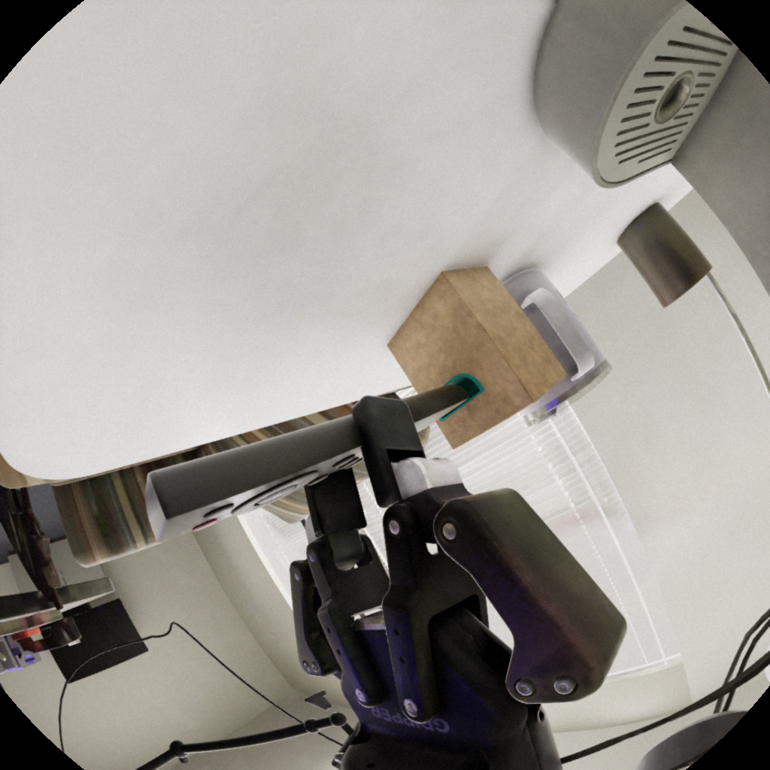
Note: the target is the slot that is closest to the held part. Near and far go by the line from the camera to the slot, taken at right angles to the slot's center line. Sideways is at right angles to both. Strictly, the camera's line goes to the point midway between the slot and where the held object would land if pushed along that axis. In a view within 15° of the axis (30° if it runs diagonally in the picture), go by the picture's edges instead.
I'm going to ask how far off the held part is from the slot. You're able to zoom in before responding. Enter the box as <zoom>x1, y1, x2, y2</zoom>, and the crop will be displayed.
<zoom>270, 260, 590, 580</zoom>
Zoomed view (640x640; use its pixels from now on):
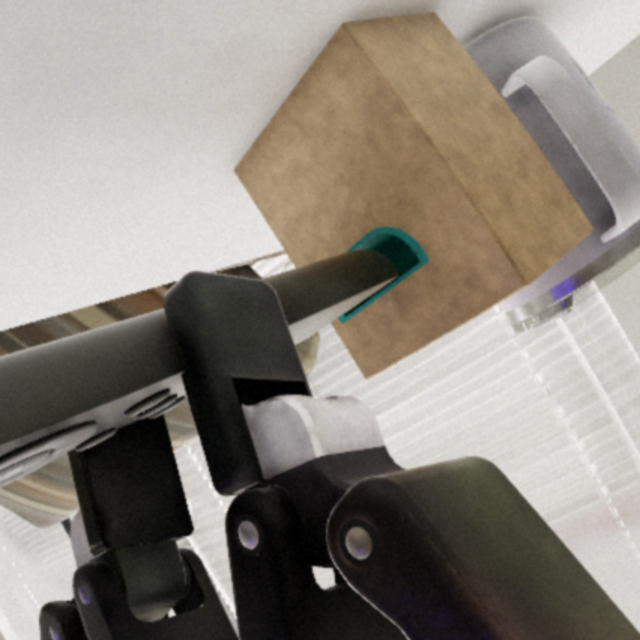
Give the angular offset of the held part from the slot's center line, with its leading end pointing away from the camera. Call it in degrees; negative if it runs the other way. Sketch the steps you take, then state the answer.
If it were straight, the held part would be seen about 48° from end-on
It's seen about 30° from end-on
Its tail end leans 48 - 30 = 18° closer to the camera, so its leading end points farther from the camera
So: 18
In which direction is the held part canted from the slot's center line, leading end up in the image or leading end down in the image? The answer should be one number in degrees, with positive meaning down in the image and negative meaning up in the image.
3
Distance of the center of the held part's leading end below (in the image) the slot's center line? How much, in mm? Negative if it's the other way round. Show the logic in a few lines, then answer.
Leading end at [338, 288], slot at [366, 271]
Gap along the axis ≈ 12.6 mm
Pushed straight in, it lands at [366, 273]
Its miss has a component of 2.0 px down in the image
Scale that way ≈ 3.42 px/mm
Offset = 2.0 / 3.42 = 0.6 mm
So: 0.6
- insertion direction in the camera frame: [0.76, -0.32, 0.57]
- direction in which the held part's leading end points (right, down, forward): [0.60, -0.14, 0.79]
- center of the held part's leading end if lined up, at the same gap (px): [338, 286]
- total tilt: 19 degrees
